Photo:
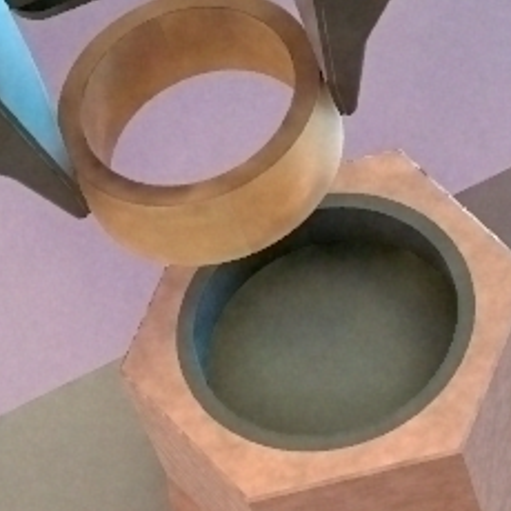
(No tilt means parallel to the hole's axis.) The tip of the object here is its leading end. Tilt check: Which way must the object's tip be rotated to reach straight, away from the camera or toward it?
The tip must be rotated 2° away from the camera.

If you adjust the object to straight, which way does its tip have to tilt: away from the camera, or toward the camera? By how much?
Away from the camera, 2 degrees

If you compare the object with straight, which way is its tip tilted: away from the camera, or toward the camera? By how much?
Toward the camera, 2 degrees

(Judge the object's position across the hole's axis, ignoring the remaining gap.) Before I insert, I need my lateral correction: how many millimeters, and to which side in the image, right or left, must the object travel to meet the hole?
7 mm, right

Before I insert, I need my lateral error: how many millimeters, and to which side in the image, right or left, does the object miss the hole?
7 mm, left

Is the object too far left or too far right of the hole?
left

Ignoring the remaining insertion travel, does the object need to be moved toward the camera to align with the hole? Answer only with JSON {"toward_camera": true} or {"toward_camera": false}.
{"toward_camera": true}
